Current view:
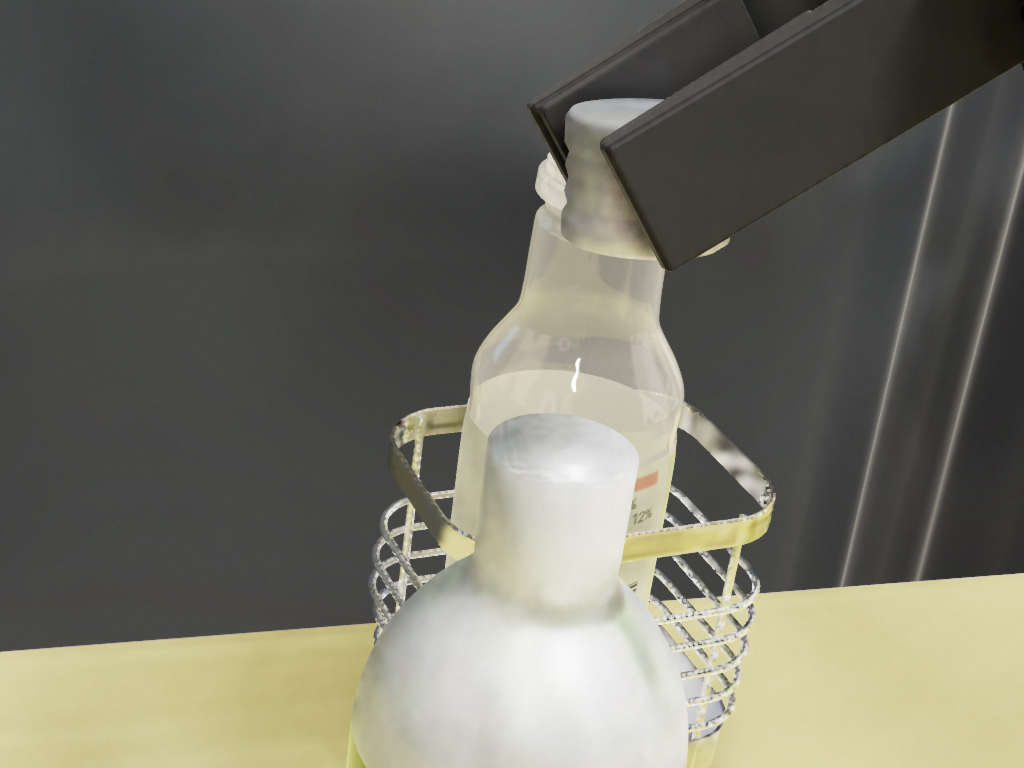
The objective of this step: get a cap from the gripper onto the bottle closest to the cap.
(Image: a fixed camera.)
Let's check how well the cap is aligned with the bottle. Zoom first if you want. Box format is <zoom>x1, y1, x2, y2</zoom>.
<zoom>330, 210, 790, 670</zoom>
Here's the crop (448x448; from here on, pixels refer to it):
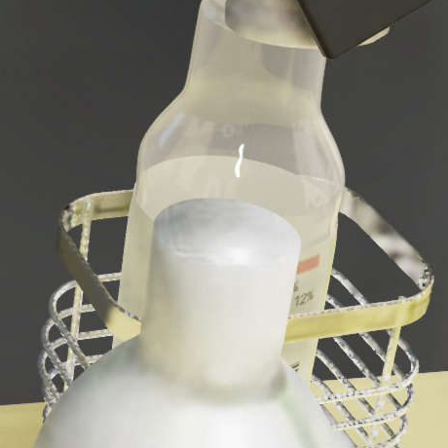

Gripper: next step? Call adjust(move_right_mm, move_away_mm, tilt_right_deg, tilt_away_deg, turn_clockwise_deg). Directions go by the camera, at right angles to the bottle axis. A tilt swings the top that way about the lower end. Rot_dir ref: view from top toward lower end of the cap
adjust(-8.1, -9.4, 6, -8, 0)
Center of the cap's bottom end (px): (306, 30)
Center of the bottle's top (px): (227, 234)
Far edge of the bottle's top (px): (233, 199)
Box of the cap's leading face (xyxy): [224, 11, 388, 51]
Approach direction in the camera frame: [-0.12, 0.88, 0.46]
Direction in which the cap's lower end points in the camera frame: [-0.03, 0.95, 0.32]
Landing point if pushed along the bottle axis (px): (274, 216)
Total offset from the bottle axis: 12.4 mm
